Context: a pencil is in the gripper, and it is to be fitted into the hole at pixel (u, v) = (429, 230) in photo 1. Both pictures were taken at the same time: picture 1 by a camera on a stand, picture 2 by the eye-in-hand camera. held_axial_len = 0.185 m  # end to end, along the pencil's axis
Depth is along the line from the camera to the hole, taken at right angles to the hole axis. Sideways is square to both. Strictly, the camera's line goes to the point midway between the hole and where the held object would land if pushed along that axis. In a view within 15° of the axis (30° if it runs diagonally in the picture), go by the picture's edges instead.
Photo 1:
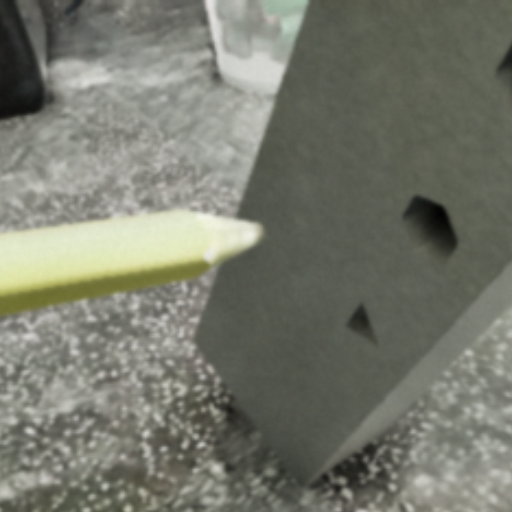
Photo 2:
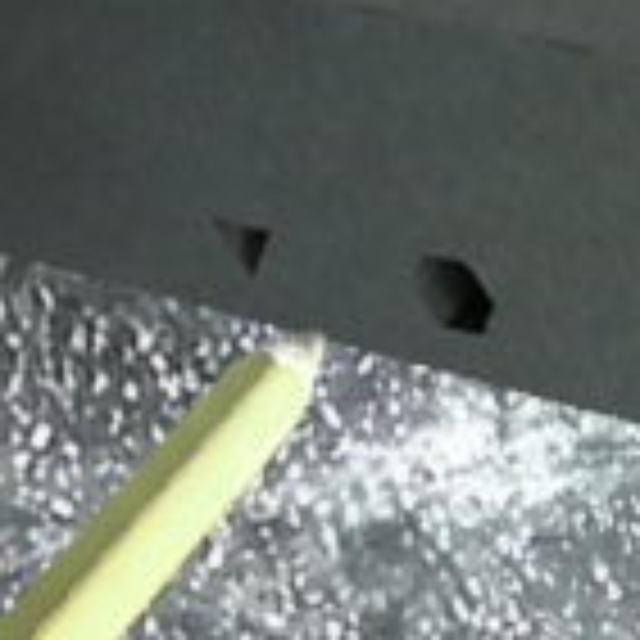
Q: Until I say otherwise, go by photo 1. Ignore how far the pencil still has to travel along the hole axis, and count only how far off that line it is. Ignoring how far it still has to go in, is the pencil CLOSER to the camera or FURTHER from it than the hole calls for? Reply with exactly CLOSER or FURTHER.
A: FURTHER

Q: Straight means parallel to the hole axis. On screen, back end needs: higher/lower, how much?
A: Lower, 13°

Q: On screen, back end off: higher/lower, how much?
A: Higher, 13°

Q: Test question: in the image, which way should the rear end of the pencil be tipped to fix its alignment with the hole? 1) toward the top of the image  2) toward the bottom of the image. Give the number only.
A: 2

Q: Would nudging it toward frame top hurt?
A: Yes

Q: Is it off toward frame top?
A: Yes

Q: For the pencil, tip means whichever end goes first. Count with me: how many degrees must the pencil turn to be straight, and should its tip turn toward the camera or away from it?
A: 9 degrees, toward the camera.

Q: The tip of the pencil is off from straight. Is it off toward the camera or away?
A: away
